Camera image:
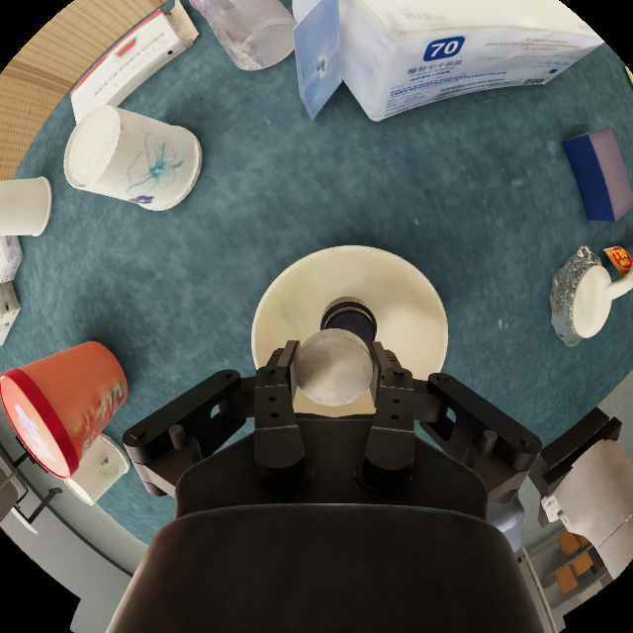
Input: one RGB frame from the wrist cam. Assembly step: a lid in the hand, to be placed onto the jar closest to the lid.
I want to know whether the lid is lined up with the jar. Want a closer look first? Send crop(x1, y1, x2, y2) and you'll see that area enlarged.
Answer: crop(270, 270, 400, 400)
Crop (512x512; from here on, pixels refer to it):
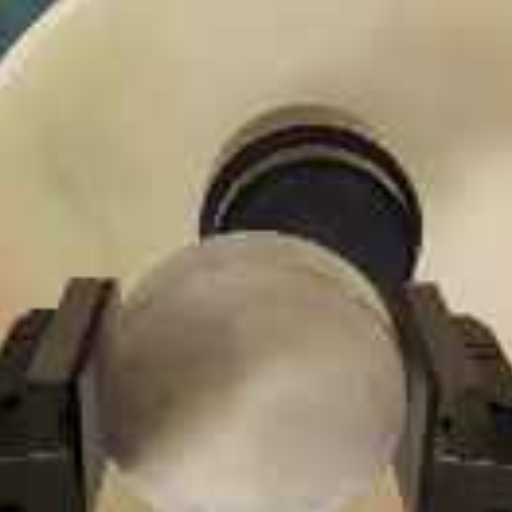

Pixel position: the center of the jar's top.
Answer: (315, 261)

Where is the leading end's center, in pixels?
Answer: (252, 368)

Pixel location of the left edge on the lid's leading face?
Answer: (108, 379)

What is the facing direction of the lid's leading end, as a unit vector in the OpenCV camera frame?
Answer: [0.06, -0.27, 0.96]

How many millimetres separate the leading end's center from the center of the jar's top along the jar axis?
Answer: 34.2 mm

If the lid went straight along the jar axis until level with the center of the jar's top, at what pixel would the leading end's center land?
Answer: (251, 276)

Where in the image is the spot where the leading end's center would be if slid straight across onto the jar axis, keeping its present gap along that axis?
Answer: (330, 350)

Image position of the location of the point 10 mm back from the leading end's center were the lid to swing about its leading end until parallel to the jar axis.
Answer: (253, 402)

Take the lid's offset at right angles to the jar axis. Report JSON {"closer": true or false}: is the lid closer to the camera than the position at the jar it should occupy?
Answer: {"closer": false}

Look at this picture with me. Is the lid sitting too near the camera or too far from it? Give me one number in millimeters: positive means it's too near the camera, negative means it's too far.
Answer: -1.7 mm
